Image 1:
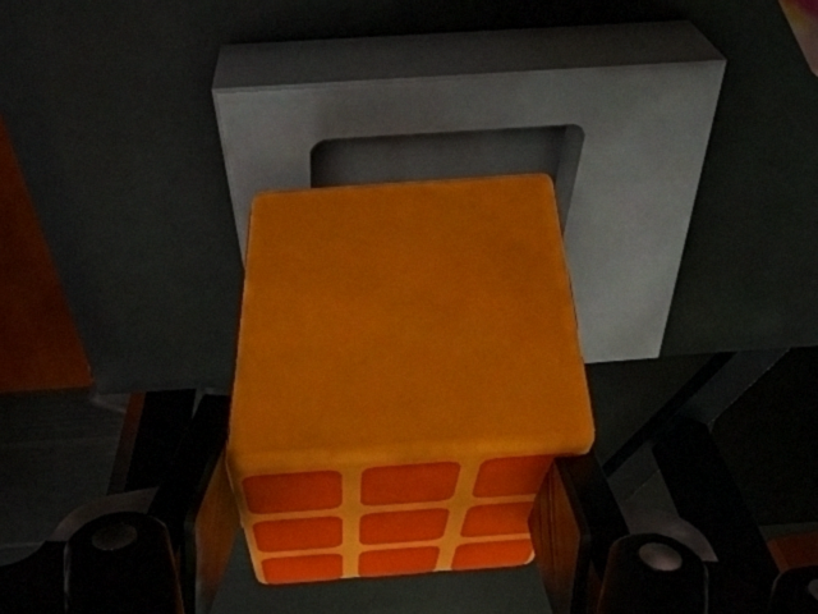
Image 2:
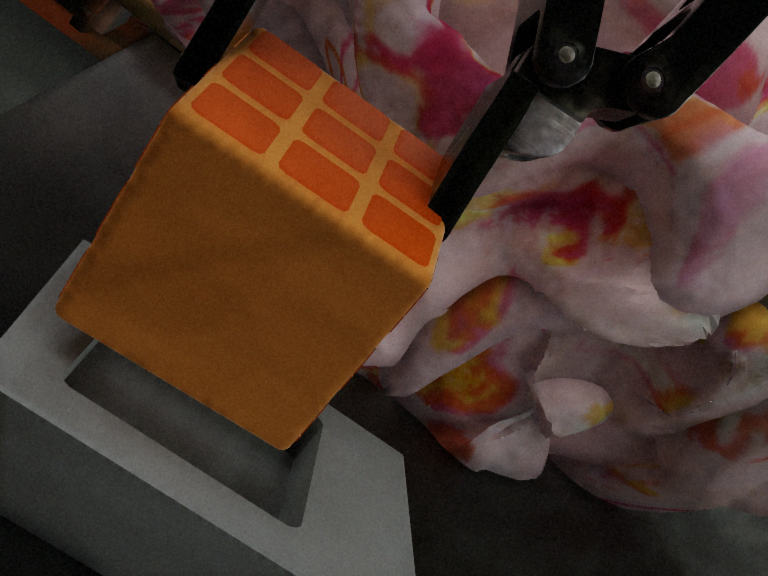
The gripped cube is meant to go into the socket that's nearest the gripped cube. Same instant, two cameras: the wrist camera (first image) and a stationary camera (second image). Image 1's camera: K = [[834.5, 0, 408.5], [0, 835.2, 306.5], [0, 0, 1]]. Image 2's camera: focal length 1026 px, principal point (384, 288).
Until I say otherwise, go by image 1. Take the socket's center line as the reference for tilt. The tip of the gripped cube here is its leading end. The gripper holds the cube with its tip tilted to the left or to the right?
The tip is tilted to the right.

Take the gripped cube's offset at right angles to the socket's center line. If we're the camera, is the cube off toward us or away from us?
toward us

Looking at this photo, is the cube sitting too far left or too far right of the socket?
It's sitting too far left.

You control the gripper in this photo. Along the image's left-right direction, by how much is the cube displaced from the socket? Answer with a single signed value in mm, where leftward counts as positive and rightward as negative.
+10.1 mm

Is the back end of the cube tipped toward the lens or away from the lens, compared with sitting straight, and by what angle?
Away from the lens, 14°

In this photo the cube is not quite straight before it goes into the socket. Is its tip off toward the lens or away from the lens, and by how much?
Toward the lens, 14°

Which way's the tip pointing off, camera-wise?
Toward the camera.
